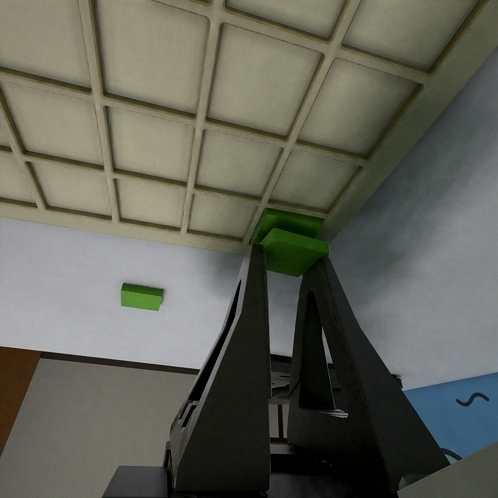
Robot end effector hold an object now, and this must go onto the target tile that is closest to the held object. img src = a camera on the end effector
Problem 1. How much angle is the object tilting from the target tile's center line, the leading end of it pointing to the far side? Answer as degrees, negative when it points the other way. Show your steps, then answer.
Leading end at [286, 249]
10 mm back along its center line: [287, 270]
If it were straight, that would be at [288, 269]
The difference has a component of 0.9 px to the far side
At about 1.24 px/mm, that's 0.9 / 1.24 = 0.7 mm
Its back end leans asin(0.7 / 10) = 4° that way, so its leading end points to the near side
So: -4
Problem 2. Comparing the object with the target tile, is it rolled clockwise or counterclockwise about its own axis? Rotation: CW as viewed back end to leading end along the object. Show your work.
Across its leading end, its midline runs from [260, 242] to [312, 256]
Matched to the target tile, that would run from [258, 244] to [314, 254]
So it's rolled about 8° clockwise
So: Clockwise
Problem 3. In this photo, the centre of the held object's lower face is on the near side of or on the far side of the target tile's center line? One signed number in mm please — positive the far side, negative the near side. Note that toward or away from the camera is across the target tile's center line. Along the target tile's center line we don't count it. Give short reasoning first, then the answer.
Leading end at [286, 249], target tile at [285, 237]
Gap along the axis ≈ 6.4 mm
Pushed straight on, it lands at [286, 237]
Its miss has a component of 0.1 px to the near side
Scale that way ≈ 1.36 px/mm
Offset = 0.1 / 1.36 = 0.1 mm
So: -0.1
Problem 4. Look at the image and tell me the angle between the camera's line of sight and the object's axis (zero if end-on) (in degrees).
60
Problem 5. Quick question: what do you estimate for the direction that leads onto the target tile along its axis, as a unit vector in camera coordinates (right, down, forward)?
[0.02, -0.82, 0.57]
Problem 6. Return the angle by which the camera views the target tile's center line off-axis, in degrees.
53
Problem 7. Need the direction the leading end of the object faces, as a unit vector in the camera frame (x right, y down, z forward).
[0.05, -0.86, 0.50]
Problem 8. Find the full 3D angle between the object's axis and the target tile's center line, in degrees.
5
